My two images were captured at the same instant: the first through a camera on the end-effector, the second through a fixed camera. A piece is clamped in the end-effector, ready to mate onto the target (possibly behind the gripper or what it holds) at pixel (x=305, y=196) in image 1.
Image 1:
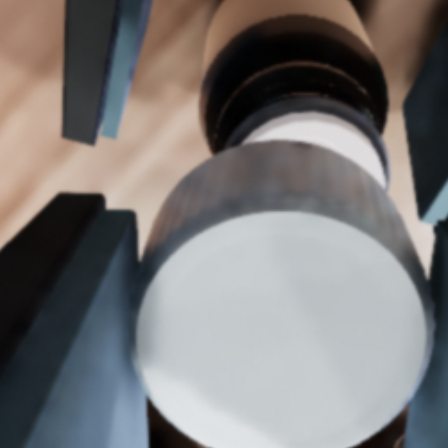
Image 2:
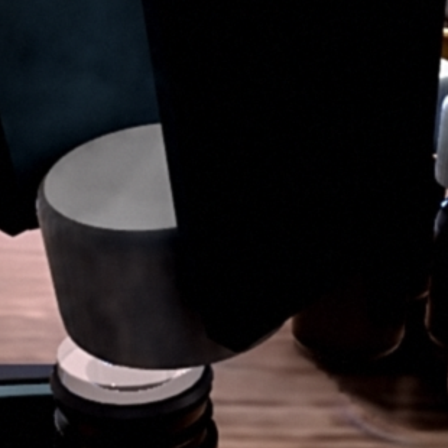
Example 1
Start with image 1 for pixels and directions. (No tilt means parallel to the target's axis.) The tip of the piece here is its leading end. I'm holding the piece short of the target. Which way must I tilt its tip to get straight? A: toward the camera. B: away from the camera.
A
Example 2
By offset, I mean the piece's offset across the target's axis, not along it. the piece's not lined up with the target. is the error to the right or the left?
to the left
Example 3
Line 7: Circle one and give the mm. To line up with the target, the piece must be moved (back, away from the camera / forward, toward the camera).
Forward, toward the camera, 4.8 mm
